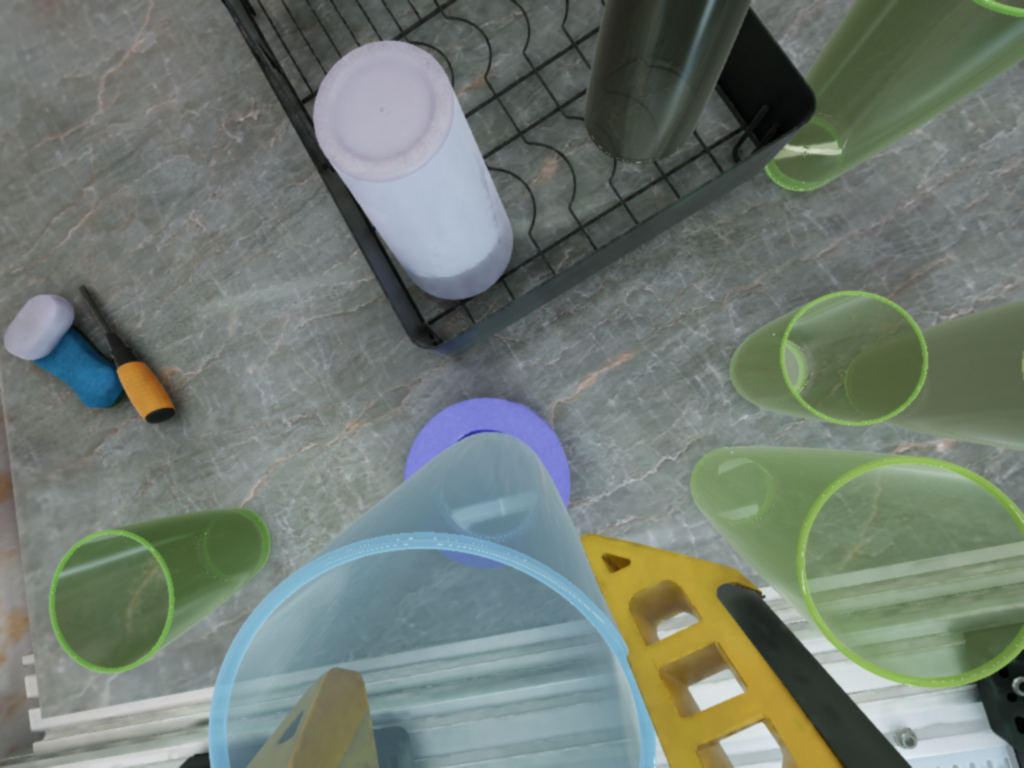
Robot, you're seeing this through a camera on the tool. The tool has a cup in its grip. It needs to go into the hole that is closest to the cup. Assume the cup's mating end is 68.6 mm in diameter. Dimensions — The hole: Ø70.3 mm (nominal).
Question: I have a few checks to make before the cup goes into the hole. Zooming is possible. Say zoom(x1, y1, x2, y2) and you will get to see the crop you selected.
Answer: zoom(170, 168, 770, 768)
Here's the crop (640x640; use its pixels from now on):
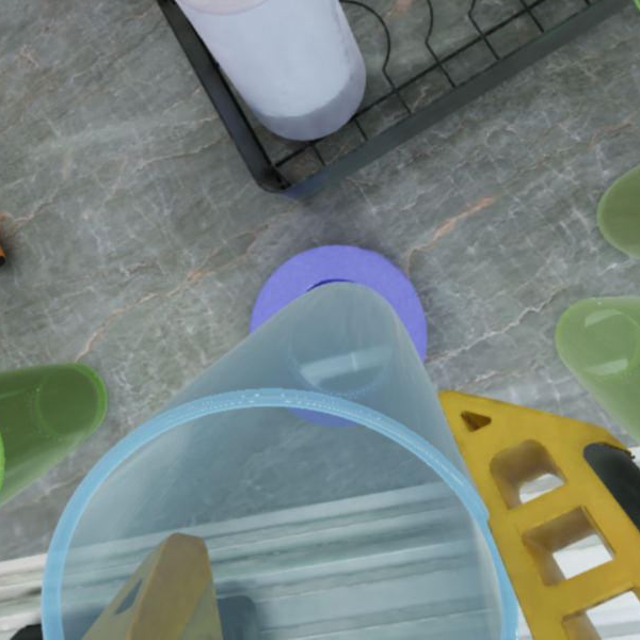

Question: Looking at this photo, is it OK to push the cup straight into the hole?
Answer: No. Swing the cup's back end 4° to the left and 7° toward the top of the picture, pivoting on its leading end. Move the cup 10 mm to the left and 5 mm toward the bottom of the picture. Then push it straight in.
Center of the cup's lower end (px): (342, 340)
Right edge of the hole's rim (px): (391, 336)
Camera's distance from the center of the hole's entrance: 25.4 cm
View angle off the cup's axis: 20°
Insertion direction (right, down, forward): [0.10, 0.05, 0.99]
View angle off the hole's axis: 15°
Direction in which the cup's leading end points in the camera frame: [0.02, -0.07, 1.00]
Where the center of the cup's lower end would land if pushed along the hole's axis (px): (352, 326)
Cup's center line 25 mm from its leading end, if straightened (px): (334, 352)
